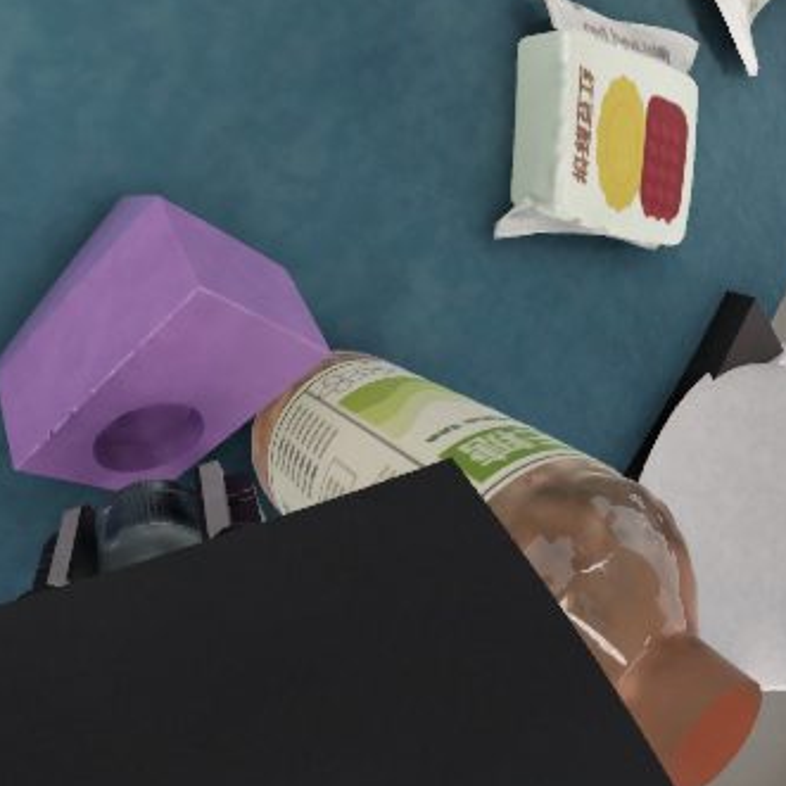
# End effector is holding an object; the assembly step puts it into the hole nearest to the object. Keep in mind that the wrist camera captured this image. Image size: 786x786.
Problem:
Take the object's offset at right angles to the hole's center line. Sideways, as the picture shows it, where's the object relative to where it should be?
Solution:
Too far left
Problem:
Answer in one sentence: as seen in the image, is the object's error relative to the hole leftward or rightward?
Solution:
Its error is leftward.
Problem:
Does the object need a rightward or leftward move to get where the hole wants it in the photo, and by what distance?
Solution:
Rightward, 5.5 mm
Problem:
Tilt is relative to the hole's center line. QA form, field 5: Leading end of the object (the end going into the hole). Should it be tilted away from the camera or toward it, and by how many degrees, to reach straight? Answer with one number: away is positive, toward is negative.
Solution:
-21°
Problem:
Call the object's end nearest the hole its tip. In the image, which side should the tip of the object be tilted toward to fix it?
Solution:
Left
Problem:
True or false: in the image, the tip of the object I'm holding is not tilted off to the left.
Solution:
True
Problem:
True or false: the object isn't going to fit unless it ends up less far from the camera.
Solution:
True
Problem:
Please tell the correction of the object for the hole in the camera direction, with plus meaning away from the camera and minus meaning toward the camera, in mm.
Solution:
-6.9 mm
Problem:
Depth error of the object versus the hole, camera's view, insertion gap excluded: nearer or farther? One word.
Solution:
farther
